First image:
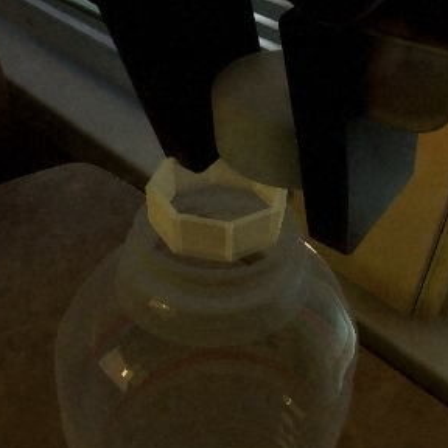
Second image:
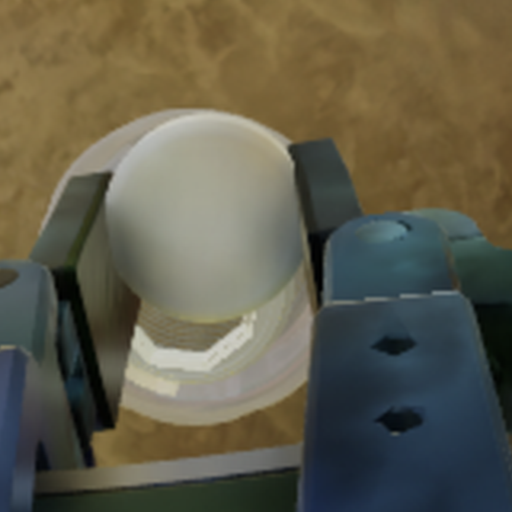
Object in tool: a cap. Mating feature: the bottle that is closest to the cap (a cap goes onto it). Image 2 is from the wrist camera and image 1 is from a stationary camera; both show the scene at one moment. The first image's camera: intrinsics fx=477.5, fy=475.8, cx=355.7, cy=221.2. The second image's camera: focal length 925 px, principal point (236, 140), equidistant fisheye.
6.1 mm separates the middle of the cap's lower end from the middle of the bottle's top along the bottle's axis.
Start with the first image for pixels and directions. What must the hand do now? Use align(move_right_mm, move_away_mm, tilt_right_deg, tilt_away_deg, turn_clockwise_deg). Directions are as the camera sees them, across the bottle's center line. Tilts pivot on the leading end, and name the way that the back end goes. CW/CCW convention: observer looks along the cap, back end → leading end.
align(-12.6, -6.4, 6, 3, 0)
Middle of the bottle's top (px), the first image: (220, 183)
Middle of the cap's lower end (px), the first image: (299, 139)
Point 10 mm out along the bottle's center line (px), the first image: (221, 130)
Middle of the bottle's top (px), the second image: (184, 300)
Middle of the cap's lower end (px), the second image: (209, 211)
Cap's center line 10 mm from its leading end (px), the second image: (206, 224)
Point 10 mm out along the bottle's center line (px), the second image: (182, 310)
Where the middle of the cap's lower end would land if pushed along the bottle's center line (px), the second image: (209, 209)
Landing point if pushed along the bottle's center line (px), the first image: (296, 169)
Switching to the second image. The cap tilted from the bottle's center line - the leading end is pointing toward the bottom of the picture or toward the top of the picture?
Up
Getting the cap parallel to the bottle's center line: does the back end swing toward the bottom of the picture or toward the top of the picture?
Up
